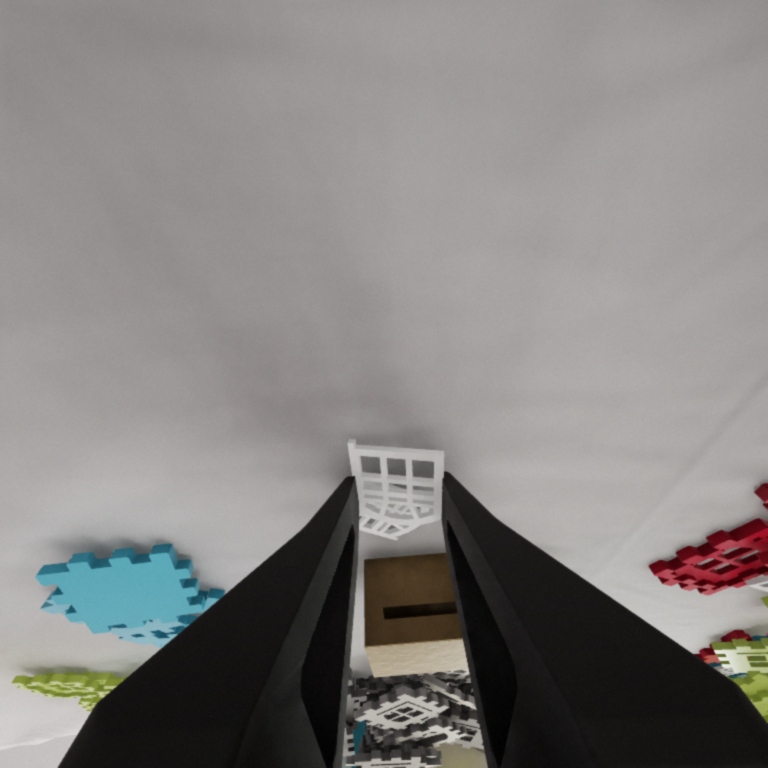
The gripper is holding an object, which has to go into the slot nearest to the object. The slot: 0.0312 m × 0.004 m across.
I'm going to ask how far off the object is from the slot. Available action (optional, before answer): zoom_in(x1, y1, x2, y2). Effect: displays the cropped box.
zoom_in(280, 400, 590, 710)
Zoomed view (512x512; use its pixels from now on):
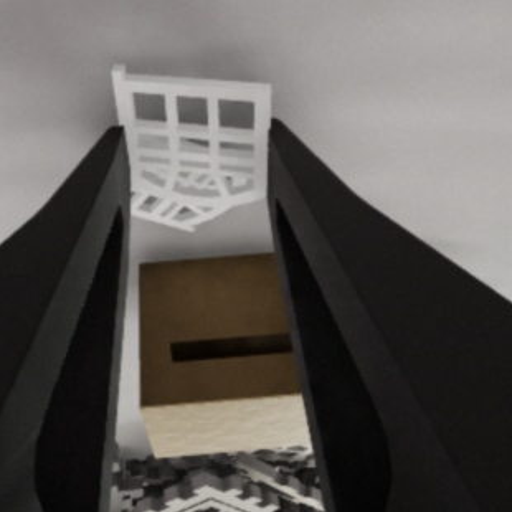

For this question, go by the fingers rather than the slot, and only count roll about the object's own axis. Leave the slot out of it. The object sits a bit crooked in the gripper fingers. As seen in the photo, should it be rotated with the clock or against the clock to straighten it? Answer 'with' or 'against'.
against

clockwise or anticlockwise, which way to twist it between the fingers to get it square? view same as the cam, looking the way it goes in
anticlockwise

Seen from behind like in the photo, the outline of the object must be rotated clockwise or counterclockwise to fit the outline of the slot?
counterclockwise

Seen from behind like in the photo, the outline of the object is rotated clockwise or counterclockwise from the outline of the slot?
clockwise

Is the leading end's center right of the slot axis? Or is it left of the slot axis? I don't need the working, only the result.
Left

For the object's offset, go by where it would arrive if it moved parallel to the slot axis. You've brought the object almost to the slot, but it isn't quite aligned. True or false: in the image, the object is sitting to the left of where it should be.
True

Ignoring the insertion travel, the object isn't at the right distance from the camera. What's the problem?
It's too far from the camera.

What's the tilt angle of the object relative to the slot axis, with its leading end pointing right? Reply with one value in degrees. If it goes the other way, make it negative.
1

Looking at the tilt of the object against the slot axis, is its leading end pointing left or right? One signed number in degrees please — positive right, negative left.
1

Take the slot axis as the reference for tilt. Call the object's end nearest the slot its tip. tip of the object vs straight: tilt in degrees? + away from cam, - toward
-9°

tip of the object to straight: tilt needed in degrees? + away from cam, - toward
+9°

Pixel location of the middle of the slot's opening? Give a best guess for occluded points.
(235, 347)

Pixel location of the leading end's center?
(197, 202)

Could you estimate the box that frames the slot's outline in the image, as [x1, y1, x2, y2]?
[169, 331, 303, 362]

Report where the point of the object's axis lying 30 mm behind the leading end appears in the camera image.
(191, 92)

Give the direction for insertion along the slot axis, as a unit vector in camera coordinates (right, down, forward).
[0.06, 0.80, 0.60]

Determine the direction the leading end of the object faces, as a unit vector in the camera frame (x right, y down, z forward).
[0.07, 0.88, 0.47]

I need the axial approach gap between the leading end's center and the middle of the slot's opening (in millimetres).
40.3 mm

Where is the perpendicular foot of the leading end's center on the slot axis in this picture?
(237, 267)

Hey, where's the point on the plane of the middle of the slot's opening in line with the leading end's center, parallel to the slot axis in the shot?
(203, 287)

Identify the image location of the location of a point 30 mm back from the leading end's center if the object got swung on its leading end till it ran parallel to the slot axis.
(192, 111)
